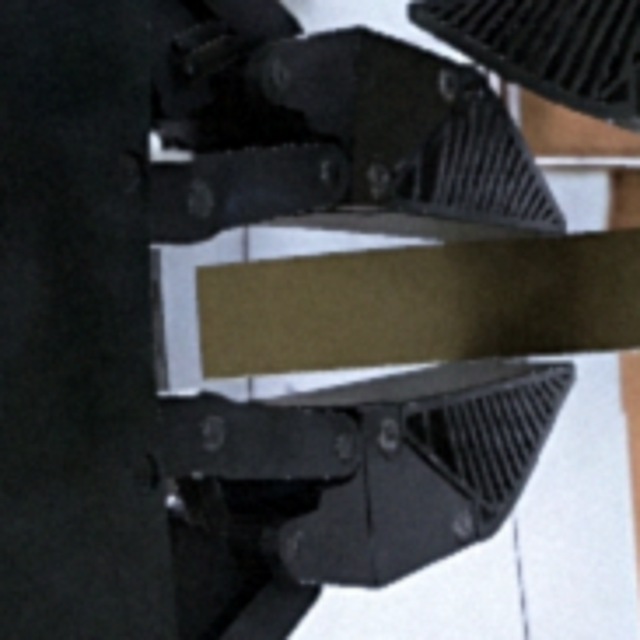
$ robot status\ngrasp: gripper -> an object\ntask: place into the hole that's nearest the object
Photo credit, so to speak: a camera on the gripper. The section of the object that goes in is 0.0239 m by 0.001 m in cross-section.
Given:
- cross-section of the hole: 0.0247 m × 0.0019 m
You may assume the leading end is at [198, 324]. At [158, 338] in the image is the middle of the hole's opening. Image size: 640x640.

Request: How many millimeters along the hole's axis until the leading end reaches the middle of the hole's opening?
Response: 14 mm
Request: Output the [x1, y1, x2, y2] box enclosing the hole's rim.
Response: [153, 280, 165, 396]
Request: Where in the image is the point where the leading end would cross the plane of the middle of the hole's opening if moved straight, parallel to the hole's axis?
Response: [145, 329]
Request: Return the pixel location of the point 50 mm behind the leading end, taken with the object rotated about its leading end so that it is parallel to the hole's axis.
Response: [415, 305]
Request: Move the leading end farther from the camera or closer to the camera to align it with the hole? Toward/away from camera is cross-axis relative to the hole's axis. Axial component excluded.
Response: Farther
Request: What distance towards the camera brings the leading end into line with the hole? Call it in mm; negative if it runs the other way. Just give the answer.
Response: -6
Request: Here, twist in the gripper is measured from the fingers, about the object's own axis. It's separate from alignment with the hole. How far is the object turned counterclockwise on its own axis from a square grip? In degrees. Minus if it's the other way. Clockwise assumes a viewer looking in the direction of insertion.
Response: 0
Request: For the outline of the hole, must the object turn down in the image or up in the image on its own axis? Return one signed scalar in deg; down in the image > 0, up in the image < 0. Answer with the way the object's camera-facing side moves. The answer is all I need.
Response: 0
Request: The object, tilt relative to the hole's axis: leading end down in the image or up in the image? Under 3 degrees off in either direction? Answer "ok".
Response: ok
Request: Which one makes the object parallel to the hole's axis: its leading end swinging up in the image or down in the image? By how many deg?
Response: 0 degrees
